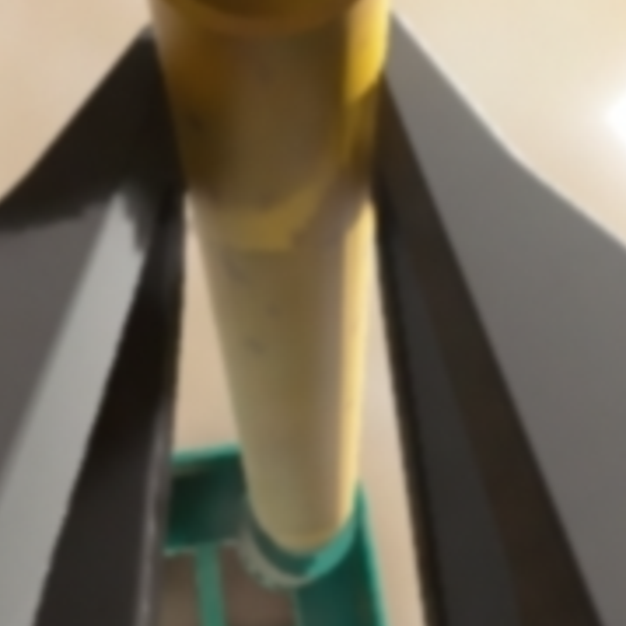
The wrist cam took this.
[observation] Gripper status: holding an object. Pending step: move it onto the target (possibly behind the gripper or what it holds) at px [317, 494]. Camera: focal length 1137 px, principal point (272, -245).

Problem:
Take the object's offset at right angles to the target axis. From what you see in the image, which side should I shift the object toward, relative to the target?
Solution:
The right
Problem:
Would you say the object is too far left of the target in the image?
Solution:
Yes
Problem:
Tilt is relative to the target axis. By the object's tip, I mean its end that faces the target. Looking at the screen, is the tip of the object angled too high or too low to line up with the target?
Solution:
Too low
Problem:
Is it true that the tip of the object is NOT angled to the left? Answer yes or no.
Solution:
yes
